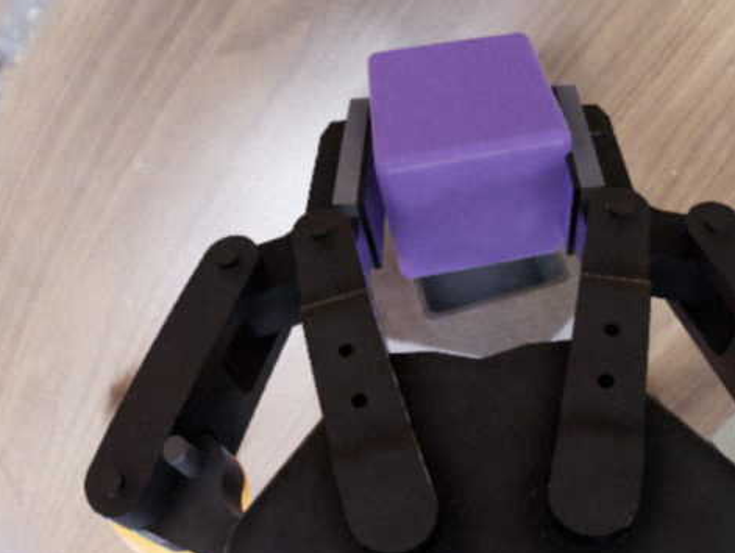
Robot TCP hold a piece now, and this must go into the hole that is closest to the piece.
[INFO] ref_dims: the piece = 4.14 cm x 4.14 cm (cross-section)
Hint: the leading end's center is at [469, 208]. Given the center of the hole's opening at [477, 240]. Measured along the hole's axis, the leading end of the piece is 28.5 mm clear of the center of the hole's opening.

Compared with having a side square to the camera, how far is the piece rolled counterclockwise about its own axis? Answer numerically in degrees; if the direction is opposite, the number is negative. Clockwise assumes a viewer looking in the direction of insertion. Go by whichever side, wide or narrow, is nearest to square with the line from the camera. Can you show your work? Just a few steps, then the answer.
Across its leading end, its midline runs from [395, 220] to [542, 195]
Square to the camera, that would run from [395, 214] to [544, 201]
So it's rolled about 6° counterclockwise
Final answer: 6
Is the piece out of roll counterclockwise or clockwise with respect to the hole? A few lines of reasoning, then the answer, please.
Across its leading end, its midline runs from [395, 220] to [542, 195]
Matched to the hole, that would run from [396, 226] to [539, 189]
So it's rolled about 6° clockwise
Final answer: Clockwise
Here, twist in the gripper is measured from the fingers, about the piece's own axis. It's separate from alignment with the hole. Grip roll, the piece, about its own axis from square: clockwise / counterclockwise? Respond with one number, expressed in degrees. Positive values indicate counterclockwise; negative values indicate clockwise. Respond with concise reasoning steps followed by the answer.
Across its leading end, its midline runs from [395, 220] to [542, 195]
Square in the fingers, that would run from [395, 213] to [544, 202]
So it's rolled about 7° counterclockwise
Final answer: 7
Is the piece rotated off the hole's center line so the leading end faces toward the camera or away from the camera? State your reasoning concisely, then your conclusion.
If it were straight, the piece would be seen about 37° from end-on
It's seen about 40° from end-on
Its back end leans 40 - 37 = 3° away from the camera, so its leading end points toward the camera
Final answer: Toward
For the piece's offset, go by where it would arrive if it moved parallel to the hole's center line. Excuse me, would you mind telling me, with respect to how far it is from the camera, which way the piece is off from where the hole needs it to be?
Too near the camera
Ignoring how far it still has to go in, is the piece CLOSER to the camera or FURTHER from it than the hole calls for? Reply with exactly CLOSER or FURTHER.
CLOSER
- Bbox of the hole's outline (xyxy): [398, 175, 564, 315]
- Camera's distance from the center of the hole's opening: 19.6 cm
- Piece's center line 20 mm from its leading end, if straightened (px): [466, 159]
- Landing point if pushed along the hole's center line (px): [473, 263]
